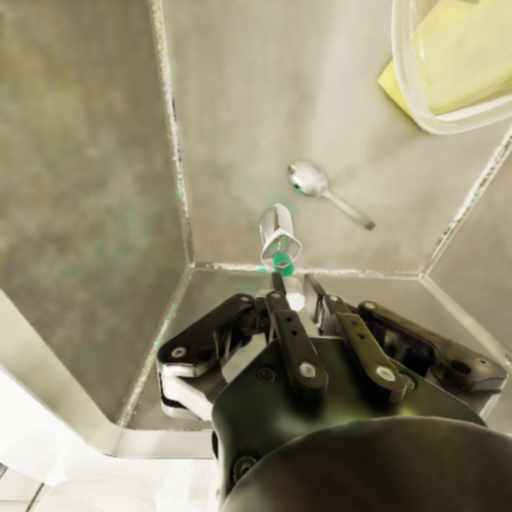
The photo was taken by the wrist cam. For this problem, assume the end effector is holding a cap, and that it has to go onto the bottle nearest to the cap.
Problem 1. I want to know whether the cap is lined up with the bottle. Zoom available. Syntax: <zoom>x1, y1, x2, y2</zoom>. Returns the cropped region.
<zoom>250, 220, 350, 320</zoom>
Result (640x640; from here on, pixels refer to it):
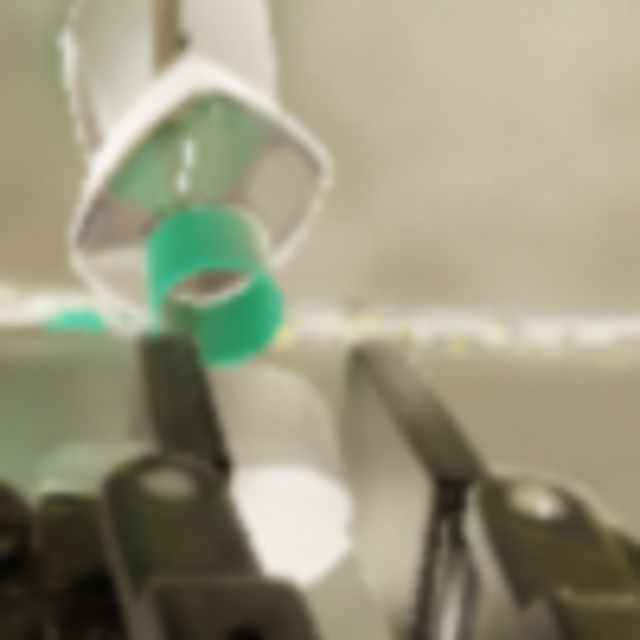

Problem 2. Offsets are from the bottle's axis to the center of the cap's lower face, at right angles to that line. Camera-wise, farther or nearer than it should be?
Nearer

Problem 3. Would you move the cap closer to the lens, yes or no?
No

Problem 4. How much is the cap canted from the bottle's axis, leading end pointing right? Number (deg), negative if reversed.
-1.4

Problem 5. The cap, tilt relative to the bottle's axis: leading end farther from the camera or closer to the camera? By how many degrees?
0.6° closer

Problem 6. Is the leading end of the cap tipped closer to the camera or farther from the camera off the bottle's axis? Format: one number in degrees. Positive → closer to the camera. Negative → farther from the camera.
0.6
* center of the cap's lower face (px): (240, 432)
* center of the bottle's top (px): (216, 316)
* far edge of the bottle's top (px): (226, 366)
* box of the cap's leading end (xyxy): [153, 364, 328, 495]
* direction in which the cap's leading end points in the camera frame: [-0.03, -0.56, 0.83]
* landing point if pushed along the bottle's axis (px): (214, 299)
